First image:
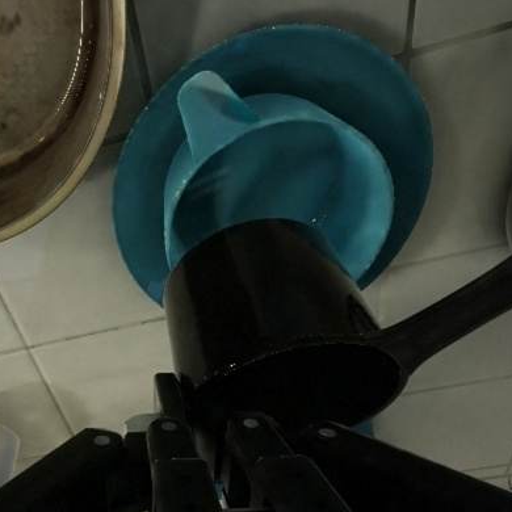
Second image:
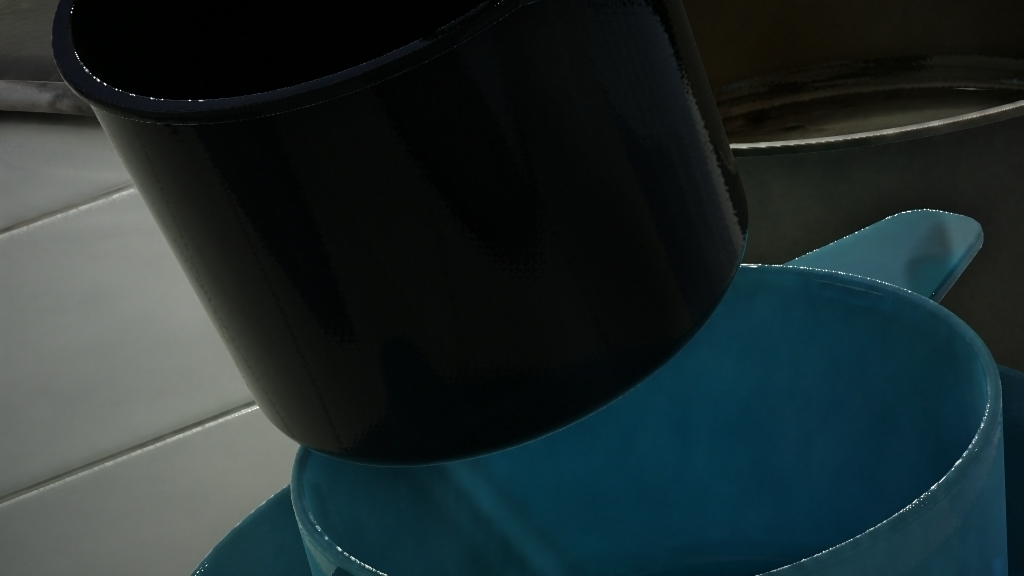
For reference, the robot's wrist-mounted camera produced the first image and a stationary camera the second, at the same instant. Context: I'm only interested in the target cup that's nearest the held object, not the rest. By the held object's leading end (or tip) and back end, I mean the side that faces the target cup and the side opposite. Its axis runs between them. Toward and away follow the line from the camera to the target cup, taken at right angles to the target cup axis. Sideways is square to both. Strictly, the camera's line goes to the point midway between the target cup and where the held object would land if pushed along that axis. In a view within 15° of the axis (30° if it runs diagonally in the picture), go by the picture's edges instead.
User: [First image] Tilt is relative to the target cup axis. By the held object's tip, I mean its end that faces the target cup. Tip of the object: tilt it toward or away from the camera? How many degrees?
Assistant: Away, 14°

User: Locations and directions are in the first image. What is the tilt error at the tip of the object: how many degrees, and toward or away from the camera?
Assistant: 14° toward the camera

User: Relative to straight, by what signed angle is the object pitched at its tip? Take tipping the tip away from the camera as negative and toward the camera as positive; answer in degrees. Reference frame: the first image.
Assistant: +14°

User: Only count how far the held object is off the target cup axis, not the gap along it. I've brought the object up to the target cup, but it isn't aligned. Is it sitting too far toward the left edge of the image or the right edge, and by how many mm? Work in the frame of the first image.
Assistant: The left edge, 19 mm

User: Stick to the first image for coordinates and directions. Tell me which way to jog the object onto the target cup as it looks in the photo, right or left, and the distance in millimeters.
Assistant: Right, 19 millimeters

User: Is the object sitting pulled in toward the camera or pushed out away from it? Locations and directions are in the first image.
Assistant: Pushed out away from the camera, 5 mm.

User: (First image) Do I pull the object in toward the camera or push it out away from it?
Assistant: Pull it in toward the camera, 5 mm.
